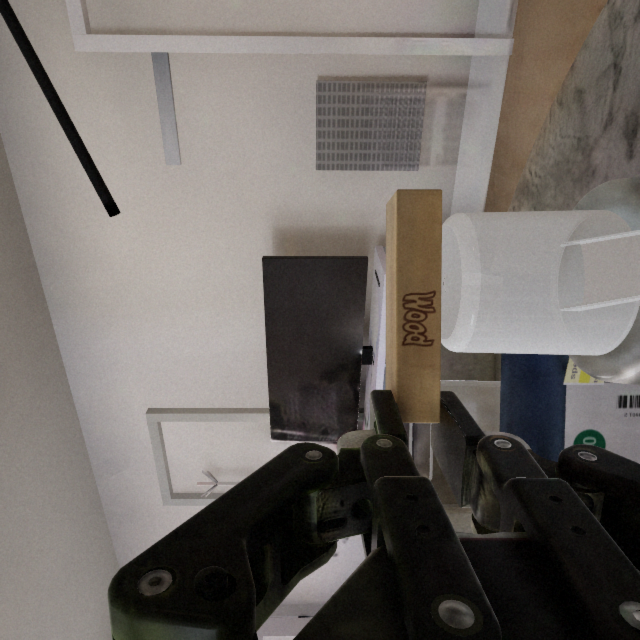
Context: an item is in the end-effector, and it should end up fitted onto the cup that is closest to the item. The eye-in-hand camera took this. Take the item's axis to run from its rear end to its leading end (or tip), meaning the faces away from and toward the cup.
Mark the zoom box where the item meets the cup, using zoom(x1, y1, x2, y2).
zoom(250, 140, 600, 490)
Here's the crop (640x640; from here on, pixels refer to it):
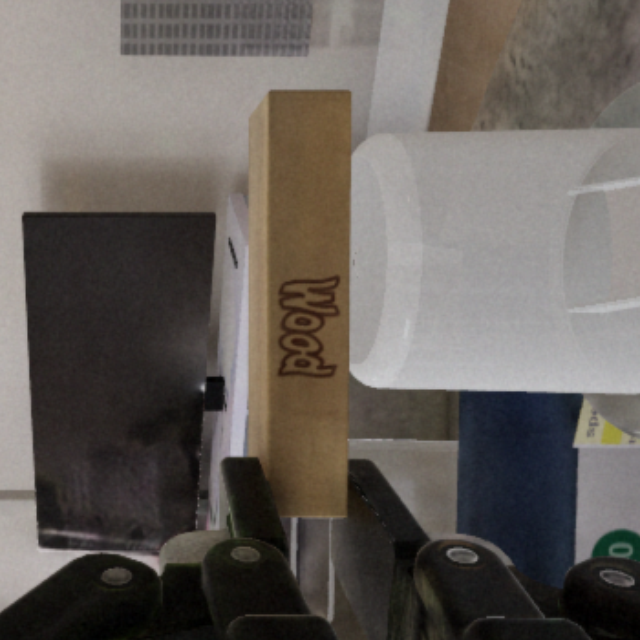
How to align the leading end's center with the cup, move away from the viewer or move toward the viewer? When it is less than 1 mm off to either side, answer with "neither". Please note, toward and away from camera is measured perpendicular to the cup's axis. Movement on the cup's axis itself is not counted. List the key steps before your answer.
Leading end at (333, 304), cup at (355, 261)
Gap along the axis ≈ 1.4 mm
Pushed straight on, it lands at (341, 304)
Its miss has a component of 13.4 px away from the viewer
Scale that way ≈ 1.46 px/mm
Offset = 13.4 / 1.46 = 9.2 mm
Final answer: Toward
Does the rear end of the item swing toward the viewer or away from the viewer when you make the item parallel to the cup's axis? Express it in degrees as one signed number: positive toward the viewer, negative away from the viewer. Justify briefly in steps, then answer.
Leading end at (333, 304)
10 mm back along its center line: (280, 305)
If it were straight, that would be at (280, 304)
The difference has a component of 0.1 px away from the viewer
At about 1.02 px/mm, that's 0.1 / 1.02 = 0.1 mm
Its rear end leans asin(0.1 / 10) = 1° that way, so its leading end points toward the viewer
Final answer: 1
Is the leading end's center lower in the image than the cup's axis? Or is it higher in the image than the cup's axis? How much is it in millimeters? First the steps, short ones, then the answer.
Leading end at (333, 304), cup at (355, 261)
Gap along the axis ≈ 1.4 mm
Pushed straight on, it lands at (341, 304)
Its miss has a component of 43.4 px toward the bottom of the picture
Scale that way ≈ 5.51 px/mm
Offset = 43.4 / 5.51 = 7.9 mm
Final answer: Lower, 7.9 mm
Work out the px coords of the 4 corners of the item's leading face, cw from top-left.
(320, 116), (352, 89), (348, 518), (317, 485)
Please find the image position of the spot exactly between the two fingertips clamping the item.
(293, 506)
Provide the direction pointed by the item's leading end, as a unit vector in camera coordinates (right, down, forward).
[1.00, -0.01, 0.00]
